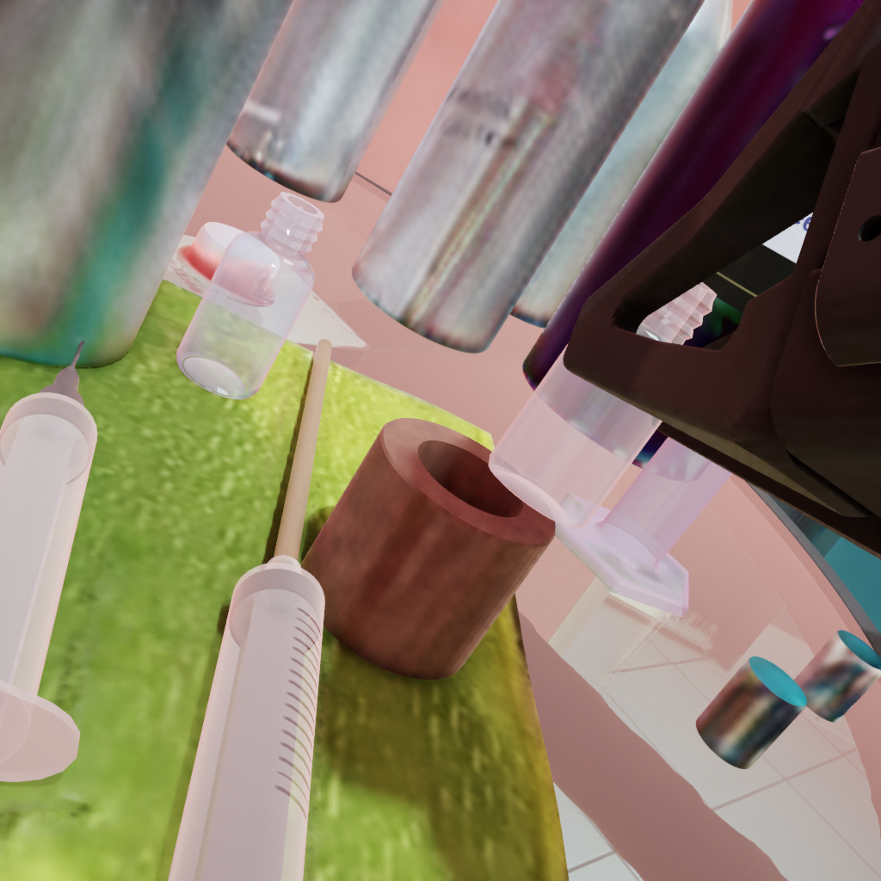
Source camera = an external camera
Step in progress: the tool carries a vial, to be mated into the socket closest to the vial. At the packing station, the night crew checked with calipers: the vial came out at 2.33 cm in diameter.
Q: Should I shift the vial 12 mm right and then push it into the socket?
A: Not yet. That move goes the wrong way. Swing the vial's top 10.8 degrees toward the camera, pivoting on its lower end. Shift the vial 12 mm left. Then slide it straight in.
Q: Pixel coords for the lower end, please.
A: (531, 497)
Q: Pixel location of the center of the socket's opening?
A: (470, 477)
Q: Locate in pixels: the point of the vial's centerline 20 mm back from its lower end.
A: (591, 415)
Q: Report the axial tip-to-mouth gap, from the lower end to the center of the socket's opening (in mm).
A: 4
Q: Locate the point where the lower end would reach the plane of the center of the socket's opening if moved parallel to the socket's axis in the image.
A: (522, 511)
